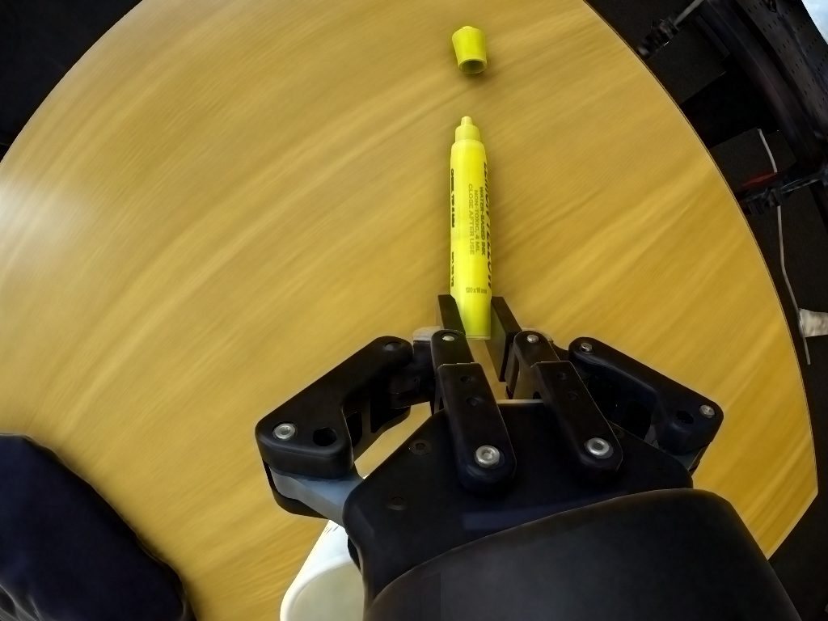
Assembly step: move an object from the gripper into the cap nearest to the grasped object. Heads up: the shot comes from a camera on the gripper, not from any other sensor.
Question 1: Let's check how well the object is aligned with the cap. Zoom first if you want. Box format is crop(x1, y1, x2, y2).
crop(390, 50, 540, 200)
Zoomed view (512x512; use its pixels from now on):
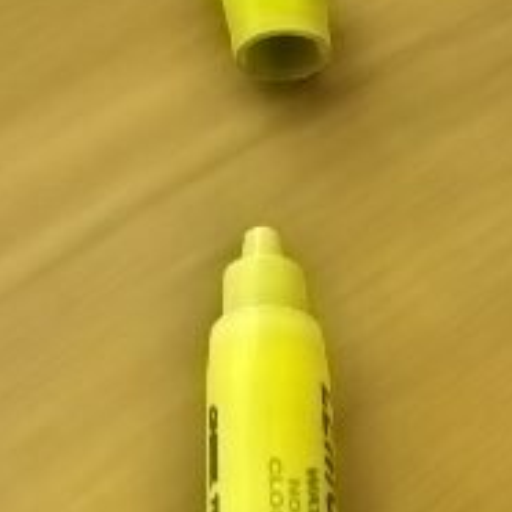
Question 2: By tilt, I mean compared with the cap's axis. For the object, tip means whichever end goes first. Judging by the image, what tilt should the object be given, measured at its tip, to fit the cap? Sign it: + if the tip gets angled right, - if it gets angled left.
-2.9°
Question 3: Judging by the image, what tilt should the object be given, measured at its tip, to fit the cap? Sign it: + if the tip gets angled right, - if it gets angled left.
-2.9°
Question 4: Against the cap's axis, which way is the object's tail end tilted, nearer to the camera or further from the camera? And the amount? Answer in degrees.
8.0° nearer
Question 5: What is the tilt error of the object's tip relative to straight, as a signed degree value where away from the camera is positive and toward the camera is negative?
+8.0°
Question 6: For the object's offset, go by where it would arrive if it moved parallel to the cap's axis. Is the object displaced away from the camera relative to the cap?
No
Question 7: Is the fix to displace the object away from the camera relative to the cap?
Yes
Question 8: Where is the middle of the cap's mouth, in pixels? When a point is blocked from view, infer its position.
[283, 56]
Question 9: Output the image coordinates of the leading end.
[261, 226]
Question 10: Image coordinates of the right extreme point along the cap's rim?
[322, 52]
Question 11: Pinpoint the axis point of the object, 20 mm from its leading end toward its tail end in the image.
[266, 338]
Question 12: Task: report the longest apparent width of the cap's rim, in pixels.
79
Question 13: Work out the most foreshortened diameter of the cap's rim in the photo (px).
42
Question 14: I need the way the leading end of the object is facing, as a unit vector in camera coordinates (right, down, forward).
[0.02, -1.00, 0.10]
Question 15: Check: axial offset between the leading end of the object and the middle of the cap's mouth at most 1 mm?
No
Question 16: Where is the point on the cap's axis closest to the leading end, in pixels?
[308, 234]
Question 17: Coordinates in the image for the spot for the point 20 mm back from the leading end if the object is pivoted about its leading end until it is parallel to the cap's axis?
[274, 345]
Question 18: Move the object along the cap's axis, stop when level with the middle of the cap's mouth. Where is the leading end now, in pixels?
[238, 46]
